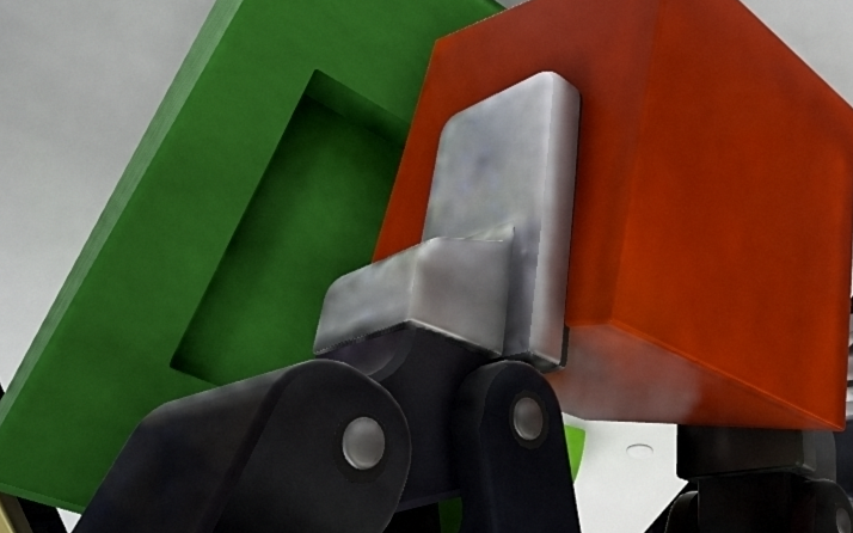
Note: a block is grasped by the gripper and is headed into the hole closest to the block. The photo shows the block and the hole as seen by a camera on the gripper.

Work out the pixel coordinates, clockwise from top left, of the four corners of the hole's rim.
[315, 67], [552, 208], [469, 482], [167, 367]

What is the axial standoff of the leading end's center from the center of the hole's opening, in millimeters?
12.5

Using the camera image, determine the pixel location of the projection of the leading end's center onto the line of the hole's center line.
[427, 262]

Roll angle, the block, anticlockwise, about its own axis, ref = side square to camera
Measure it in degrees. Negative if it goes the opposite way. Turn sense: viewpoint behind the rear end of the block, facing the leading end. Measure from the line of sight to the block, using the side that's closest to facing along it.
-29

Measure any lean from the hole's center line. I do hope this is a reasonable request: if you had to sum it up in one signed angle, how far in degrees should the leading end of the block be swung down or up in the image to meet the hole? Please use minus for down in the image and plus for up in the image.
-6°

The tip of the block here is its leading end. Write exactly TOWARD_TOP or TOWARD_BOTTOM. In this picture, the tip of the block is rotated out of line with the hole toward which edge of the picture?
TOWARD_TOP

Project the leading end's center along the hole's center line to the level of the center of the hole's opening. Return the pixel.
[474, 249]

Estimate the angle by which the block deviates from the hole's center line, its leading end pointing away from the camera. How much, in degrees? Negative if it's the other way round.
-6

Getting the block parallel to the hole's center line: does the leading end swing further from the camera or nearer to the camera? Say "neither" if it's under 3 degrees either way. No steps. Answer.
further

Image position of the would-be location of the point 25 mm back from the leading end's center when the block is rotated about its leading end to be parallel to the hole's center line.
[603, 205]

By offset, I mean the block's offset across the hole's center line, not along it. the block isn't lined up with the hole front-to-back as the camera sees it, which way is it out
back, away from the camera

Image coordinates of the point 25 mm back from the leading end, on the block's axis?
[620, 216]

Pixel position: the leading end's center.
[512, 236]

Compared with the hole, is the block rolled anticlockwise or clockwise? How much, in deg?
6 degrees anticlockwise
